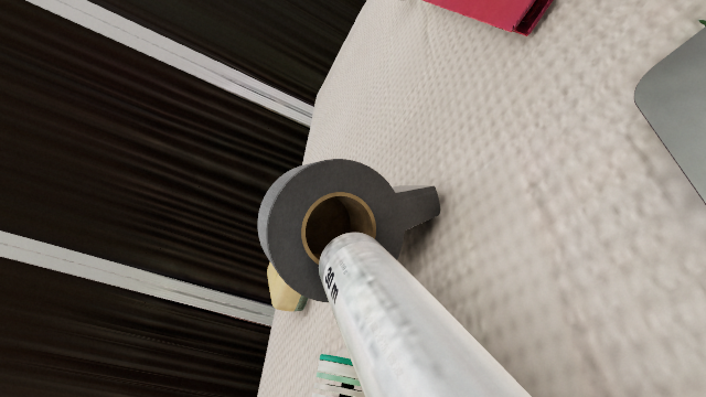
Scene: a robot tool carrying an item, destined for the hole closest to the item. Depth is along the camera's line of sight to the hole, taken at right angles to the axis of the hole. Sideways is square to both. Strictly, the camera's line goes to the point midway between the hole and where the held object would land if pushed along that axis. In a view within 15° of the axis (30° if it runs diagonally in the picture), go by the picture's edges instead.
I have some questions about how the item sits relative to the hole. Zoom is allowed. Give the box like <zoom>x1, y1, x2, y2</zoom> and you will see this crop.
<zoom>200, 97, 500, 397</zoom>
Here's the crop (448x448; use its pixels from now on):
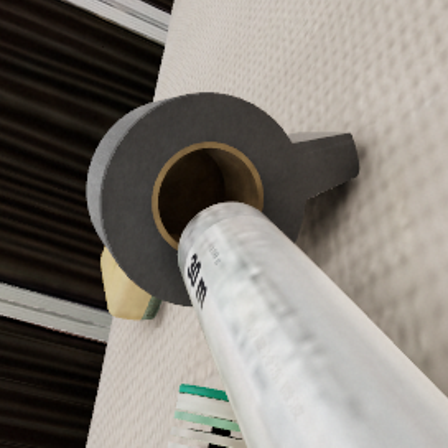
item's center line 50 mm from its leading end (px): (269, 314)
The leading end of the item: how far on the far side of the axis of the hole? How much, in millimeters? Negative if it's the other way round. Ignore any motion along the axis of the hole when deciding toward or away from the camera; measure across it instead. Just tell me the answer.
12.5
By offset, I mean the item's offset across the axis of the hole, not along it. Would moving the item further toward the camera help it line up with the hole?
Yes
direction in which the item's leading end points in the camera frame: [-0.25, -0.21, 0.95]
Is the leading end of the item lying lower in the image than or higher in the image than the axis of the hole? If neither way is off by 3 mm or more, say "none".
lower
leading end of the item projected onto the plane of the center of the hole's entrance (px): (222, 246)
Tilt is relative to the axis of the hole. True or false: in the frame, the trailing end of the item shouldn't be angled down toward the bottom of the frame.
True
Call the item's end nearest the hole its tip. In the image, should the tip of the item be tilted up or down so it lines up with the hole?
down
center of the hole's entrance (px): (209, 200)
